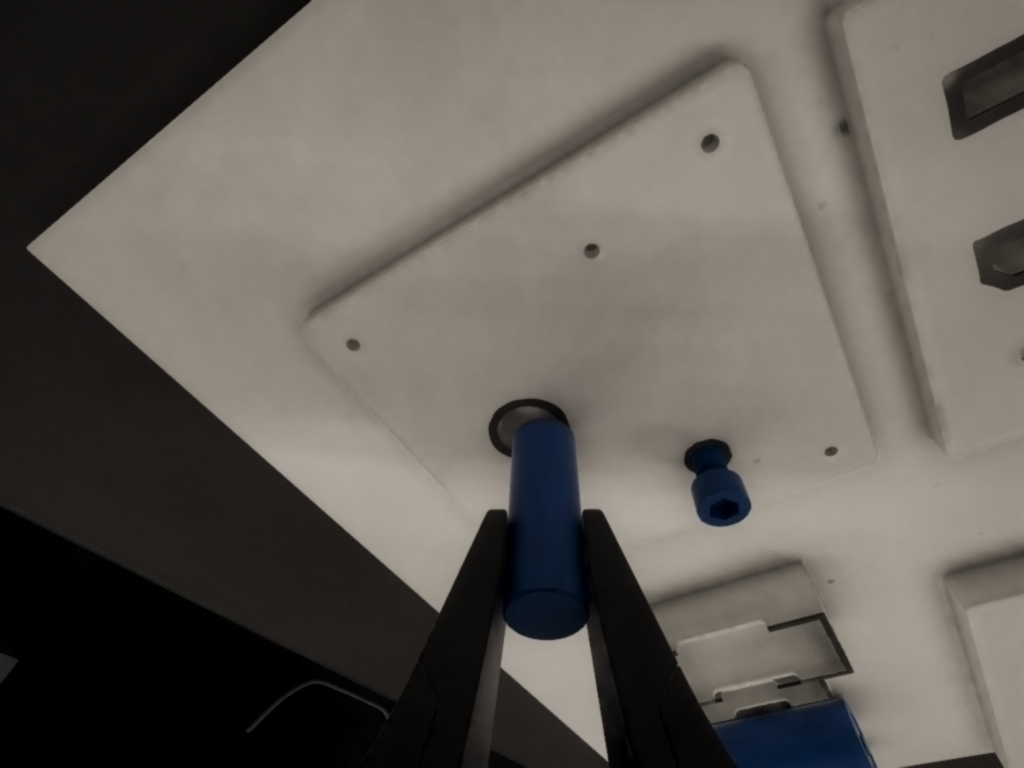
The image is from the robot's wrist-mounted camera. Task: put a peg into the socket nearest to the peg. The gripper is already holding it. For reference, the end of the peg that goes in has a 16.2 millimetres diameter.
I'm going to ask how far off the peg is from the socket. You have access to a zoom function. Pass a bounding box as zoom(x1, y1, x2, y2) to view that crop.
zoom(350, 350, 720, 720)
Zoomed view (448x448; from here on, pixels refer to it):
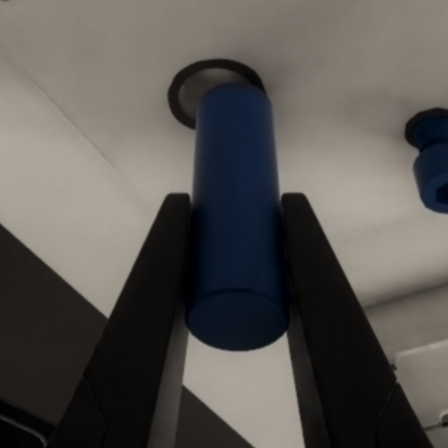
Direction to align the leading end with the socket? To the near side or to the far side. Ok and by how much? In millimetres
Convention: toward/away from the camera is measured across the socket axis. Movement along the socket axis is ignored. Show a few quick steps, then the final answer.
Leading end at [234, 110], socket at [216, 98]
Gap along the axis ≈ 5.7 mm
Pushed straight in, it lands at [234, 93]
Its miss has a component of 6.0 px to the near side
Scale that way ≈ 3.49 px/mm
Offset = 6.0 / 3.49 = 1.7 mm
So: 1.7 mm to the far side
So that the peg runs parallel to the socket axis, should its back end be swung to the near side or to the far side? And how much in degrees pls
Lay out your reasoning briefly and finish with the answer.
Leading end at [234, 110]
30 mm back along its center line: [235, 220]
If it were straight, that would be at [234, 222]
The difference has a component of 1.9 px to the near side
At about 3.75 px/mm, that's 1.9 / 3.75 = 0.5 mm
Its back end leans asin(0.5 / 30) = 1° that way, so its leading end points to the far side
So: 1° to the far side
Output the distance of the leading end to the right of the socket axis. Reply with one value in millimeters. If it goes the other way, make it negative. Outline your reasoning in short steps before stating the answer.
Leading end at [234, 110], socket at [216, 98]
Gap along the axis ≈ 5.7 mm
Pushed straight in, it lands at [234, 93]
Its miss has a component of 17.9 px right
Scale that way ≈ 4.54 px/mm
Offset = 17.9 / 4.54 = 3.9 mm
So: 3.9
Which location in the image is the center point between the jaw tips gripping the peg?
[227, 206]
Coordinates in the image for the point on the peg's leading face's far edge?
[234, 138]
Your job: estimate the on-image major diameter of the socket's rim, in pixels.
77
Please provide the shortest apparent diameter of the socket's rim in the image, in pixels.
59
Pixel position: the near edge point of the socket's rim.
[217, 68]
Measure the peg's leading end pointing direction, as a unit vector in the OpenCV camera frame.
[0.04, -0.56, 0.82]
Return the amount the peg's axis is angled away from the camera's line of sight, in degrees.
40
